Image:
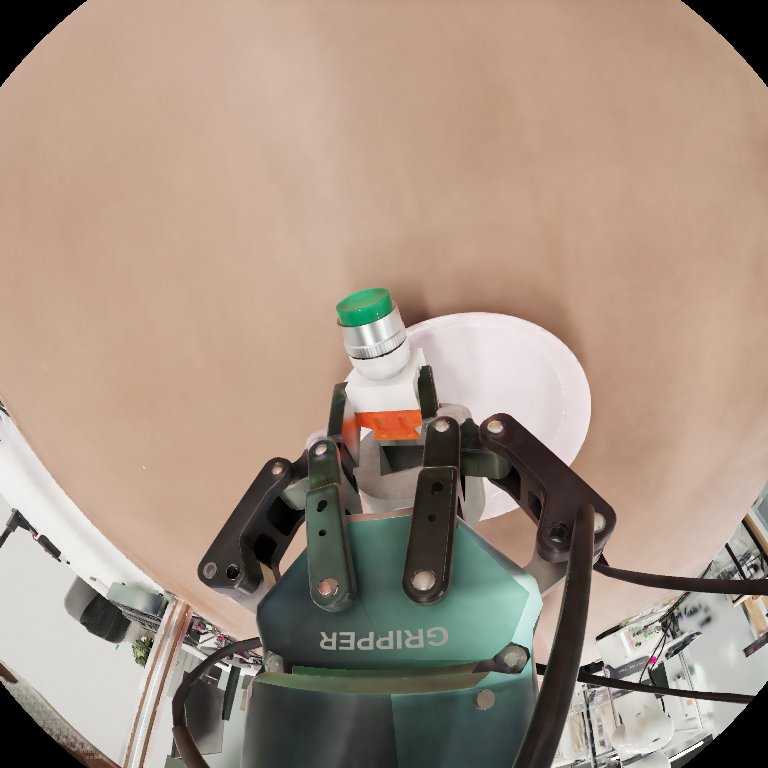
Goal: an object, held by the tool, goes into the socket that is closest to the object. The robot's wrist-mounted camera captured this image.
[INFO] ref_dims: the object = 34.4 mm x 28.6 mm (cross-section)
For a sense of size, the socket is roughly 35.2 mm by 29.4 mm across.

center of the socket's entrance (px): (411, 449)
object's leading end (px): (408, 438)
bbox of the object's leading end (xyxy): [380, 431, 437, 446]
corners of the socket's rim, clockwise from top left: (379, 440), (438, 424), (448, 458), (380, 476)
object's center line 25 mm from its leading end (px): (397, 404)
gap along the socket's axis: 3.5 mm
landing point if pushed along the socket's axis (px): (410, 443)
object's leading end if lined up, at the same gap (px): (409, 444)
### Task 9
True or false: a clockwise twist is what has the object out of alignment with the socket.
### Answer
True
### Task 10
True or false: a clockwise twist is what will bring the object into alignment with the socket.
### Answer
False
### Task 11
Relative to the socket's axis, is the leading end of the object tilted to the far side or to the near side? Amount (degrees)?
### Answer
6 deg to the far side
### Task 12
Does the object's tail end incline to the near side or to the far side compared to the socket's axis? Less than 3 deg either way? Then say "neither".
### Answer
near side
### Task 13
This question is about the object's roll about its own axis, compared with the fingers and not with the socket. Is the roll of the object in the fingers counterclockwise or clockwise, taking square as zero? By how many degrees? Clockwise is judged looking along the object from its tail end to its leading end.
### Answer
13 deg clockwise
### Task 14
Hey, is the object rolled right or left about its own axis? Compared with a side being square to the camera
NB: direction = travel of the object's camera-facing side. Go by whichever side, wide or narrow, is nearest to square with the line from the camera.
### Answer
left
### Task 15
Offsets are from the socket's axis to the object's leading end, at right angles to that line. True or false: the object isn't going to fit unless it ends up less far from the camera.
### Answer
True
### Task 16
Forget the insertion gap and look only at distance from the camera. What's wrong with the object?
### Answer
Too far from the camera.
